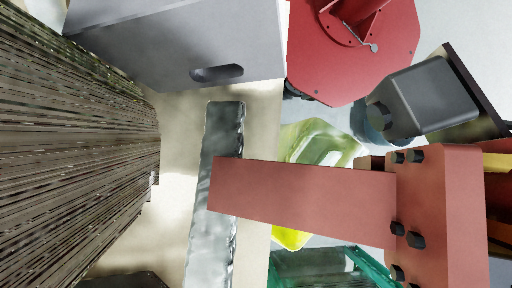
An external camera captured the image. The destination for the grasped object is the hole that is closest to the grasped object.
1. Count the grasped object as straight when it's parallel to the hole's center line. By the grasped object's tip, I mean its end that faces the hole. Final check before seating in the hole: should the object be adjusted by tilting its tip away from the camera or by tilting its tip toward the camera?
It should be adjusted by tilting its tip 5° away from the camera.
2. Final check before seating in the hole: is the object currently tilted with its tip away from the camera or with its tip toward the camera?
It is tilted with its tip 5° toward the camera.
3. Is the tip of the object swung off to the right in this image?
Yes.
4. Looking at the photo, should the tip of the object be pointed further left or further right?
It should be pointed further left.
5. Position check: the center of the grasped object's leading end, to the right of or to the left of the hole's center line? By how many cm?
Right, 0.5 cm
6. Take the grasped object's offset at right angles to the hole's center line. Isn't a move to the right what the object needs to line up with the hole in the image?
No
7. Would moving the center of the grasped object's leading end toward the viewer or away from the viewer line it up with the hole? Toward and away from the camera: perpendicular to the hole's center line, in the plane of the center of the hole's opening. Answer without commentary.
Toward
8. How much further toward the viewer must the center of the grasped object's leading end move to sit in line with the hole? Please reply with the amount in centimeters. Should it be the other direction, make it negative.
1.8
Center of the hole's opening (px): x=216, y=74
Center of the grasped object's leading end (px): x=226, y=101
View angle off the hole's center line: 57°
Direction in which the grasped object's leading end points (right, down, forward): [0.08, -0.99, 0.12]
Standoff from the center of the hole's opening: 0.3 cm
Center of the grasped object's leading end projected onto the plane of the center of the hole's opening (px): x=226, y=96
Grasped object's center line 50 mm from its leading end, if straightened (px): x=221, y=202
